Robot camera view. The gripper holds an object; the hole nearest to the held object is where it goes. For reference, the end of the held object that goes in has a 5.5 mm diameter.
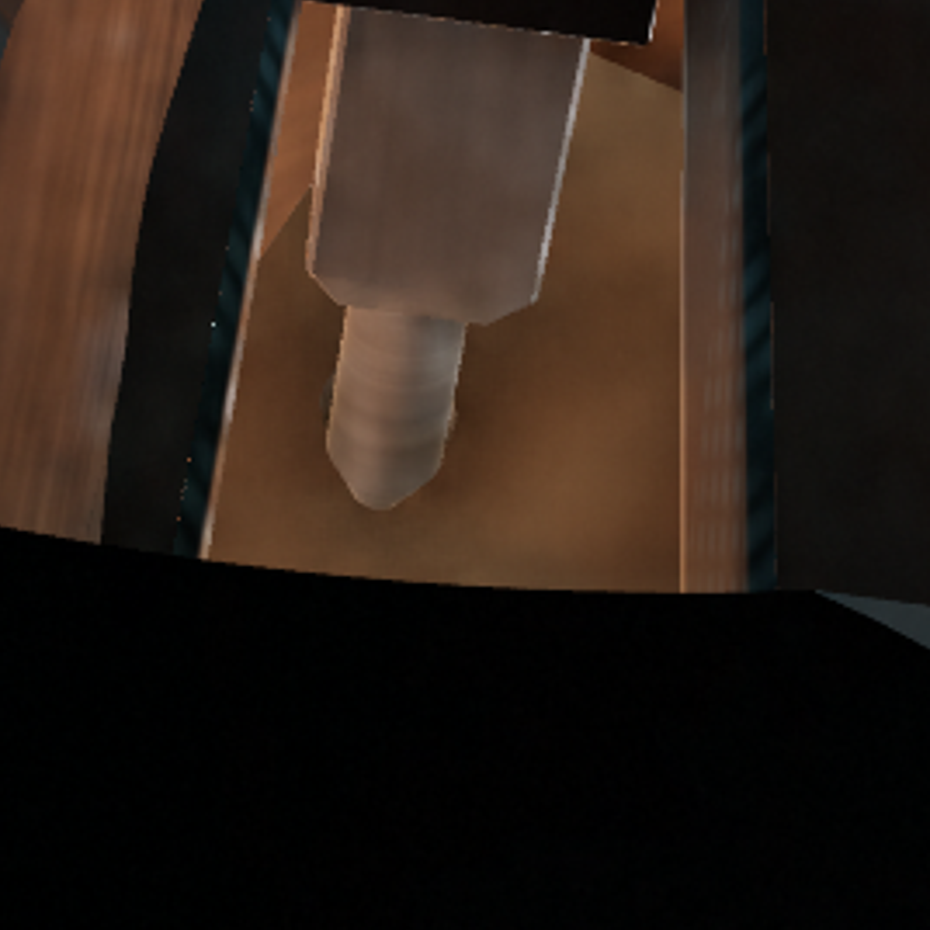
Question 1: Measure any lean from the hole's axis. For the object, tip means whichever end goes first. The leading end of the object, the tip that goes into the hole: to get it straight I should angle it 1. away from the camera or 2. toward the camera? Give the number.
1
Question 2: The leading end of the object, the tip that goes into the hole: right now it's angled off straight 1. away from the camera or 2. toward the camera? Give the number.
2
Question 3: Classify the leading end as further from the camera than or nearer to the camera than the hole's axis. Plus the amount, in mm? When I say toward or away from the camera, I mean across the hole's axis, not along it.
Nearer, 6 mm
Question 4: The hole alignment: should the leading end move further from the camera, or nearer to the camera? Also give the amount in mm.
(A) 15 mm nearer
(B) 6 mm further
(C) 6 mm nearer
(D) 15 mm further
B
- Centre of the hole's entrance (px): (388, 408)
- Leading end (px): (376, 494)
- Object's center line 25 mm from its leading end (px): (449, 68)
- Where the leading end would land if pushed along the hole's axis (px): (371, 519)
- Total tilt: 12 deg
